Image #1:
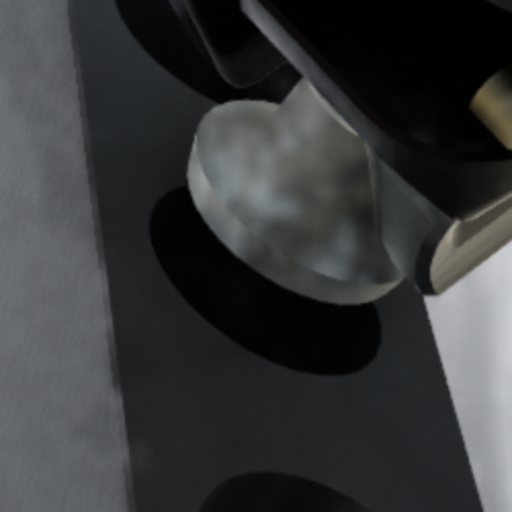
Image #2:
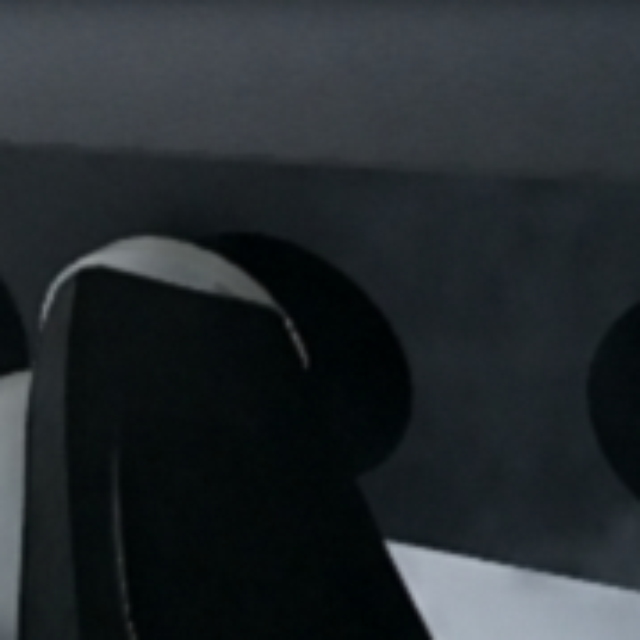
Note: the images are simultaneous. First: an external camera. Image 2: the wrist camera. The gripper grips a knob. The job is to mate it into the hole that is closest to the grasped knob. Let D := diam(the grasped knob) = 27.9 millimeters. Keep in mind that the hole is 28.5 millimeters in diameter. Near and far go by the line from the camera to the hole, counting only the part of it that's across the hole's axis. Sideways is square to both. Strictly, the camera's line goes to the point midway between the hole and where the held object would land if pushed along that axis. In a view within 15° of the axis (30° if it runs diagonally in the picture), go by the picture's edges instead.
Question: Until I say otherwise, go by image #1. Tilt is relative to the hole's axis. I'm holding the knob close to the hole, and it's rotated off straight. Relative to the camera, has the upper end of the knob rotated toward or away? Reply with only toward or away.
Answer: toward
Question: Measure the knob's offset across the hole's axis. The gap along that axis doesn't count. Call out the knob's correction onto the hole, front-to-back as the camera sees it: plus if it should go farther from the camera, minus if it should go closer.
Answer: -7.7 mm
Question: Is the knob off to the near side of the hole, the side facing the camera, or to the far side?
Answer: far
